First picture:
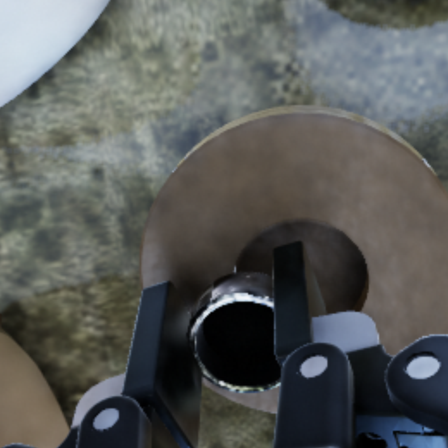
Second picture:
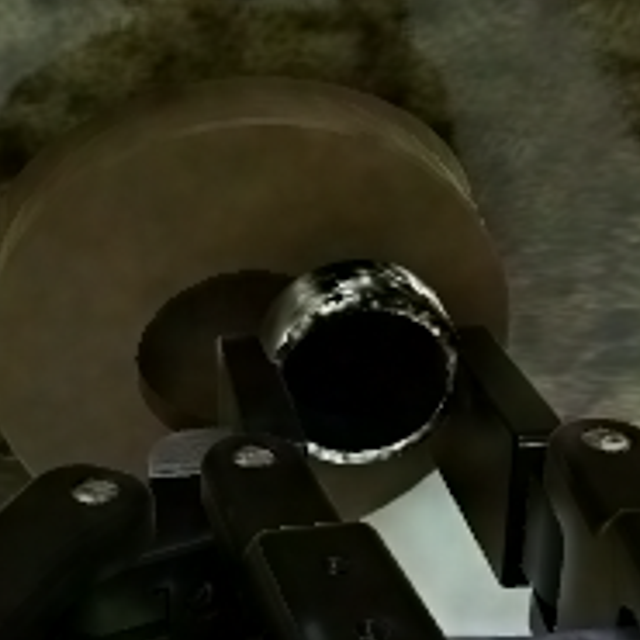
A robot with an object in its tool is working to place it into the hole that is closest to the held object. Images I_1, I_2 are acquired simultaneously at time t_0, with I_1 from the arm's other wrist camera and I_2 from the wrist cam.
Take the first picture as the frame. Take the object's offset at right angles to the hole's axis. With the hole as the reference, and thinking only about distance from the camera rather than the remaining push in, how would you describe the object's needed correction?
Closer to the camera
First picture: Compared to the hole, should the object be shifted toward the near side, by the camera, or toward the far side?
Toward the near side, 10.6 mm.
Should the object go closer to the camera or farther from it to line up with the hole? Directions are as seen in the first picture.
Closer
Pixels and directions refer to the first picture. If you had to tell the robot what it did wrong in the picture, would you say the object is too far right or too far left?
I'd say it's too far left.
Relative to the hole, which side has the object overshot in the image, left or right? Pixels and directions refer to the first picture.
Left
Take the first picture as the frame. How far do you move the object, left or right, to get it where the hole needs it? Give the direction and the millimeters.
11.8 mm right
